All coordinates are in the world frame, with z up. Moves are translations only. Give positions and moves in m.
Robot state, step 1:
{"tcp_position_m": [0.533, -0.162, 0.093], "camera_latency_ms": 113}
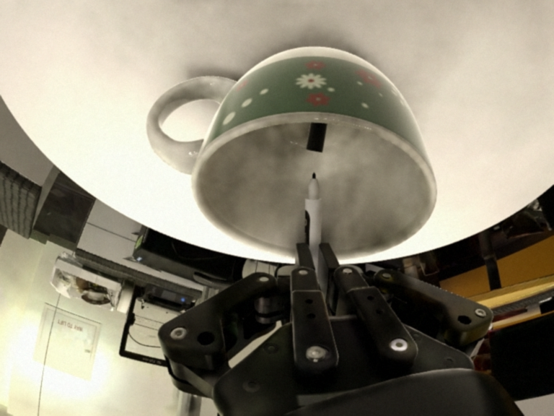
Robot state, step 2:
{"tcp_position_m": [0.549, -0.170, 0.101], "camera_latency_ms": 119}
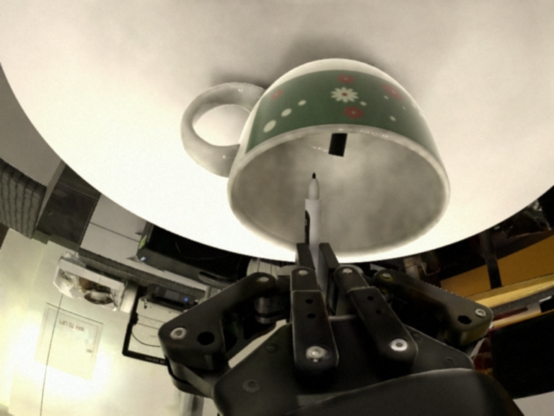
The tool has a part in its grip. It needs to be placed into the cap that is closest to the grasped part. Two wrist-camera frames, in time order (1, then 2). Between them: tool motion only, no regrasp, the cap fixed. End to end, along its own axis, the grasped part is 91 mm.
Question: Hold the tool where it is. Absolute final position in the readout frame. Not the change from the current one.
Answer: [0.549, -0.170, 0.101]
